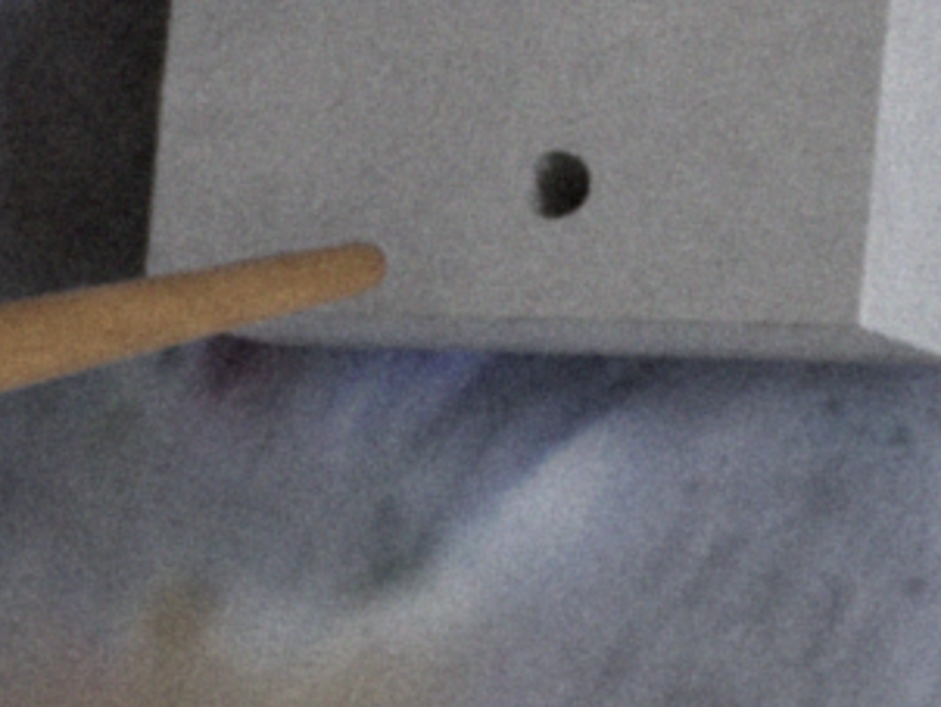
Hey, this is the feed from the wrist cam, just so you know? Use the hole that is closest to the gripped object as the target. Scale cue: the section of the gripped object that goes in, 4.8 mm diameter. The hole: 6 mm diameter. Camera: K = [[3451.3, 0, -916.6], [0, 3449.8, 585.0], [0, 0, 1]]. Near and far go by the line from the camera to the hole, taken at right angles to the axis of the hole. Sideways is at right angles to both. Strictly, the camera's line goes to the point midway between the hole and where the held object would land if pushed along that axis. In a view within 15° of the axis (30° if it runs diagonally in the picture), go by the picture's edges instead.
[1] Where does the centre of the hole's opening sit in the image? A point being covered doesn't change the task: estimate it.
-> x=555, y=185
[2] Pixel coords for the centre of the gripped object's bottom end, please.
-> x=365, y=266
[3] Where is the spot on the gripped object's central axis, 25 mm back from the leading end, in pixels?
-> x=256, y=290
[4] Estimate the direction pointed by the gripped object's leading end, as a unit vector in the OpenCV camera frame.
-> [0.62, -0.15, 0.77]
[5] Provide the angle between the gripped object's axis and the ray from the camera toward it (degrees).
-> 18.7
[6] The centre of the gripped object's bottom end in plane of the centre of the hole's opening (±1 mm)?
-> no
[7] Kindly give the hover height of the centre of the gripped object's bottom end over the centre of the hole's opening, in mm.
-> 34
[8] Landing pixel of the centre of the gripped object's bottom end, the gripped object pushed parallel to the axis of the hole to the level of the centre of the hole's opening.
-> x=510, y=310
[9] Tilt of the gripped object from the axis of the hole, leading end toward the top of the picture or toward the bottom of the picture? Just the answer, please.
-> up
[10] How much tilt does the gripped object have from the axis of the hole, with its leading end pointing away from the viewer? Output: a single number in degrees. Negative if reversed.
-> 7.0
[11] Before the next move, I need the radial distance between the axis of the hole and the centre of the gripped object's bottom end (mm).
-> 12
